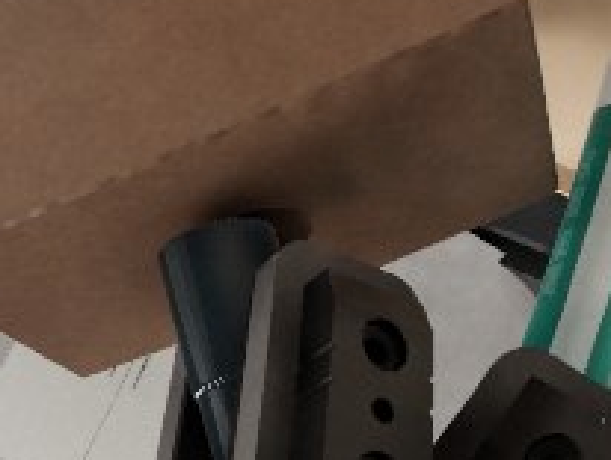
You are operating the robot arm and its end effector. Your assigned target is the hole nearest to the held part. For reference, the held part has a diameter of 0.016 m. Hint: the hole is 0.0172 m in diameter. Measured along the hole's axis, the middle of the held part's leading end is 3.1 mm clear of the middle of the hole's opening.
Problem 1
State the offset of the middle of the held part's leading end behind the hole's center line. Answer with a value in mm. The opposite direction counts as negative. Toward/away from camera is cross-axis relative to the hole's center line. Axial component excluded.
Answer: -8.2
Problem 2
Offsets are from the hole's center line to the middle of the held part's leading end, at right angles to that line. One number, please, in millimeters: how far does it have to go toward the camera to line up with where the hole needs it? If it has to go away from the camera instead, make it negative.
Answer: -8.2 mm
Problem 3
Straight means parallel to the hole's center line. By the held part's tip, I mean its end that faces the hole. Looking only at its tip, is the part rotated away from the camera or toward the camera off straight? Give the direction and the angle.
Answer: Toward the camera, 7°
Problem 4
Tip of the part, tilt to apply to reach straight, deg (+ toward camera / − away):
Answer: -7°
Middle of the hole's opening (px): (255,241)
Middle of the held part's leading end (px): (215,244)
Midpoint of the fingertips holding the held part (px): (293,352)
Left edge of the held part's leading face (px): (156,260)
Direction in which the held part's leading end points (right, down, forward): [-0.22, -0.84, 0.50]
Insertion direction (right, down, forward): [-0.18, -0.78, 0.60]
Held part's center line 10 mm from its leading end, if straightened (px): (232,311)
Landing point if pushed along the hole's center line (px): (210,224)
